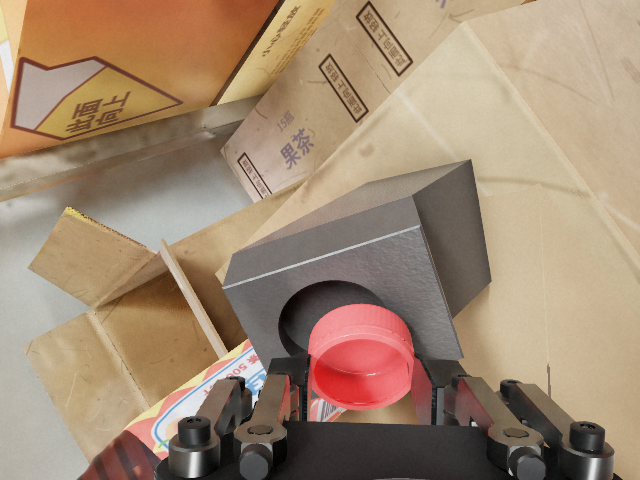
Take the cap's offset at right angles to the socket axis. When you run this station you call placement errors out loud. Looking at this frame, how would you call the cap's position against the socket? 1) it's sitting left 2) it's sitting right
2
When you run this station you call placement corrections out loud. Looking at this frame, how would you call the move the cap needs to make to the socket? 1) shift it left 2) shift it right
1
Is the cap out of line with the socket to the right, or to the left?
right
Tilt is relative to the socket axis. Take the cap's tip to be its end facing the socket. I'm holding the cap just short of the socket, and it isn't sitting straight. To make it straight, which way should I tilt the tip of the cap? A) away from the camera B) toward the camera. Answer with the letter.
A
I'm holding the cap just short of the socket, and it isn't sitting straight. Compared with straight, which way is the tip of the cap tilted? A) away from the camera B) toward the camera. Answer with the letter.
B
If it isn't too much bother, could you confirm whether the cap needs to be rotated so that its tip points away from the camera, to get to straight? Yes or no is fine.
Yes
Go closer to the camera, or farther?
Closer.
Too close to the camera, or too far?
Too far.
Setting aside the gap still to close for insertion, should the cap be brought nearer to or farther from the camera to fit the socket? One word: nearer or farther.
nearer
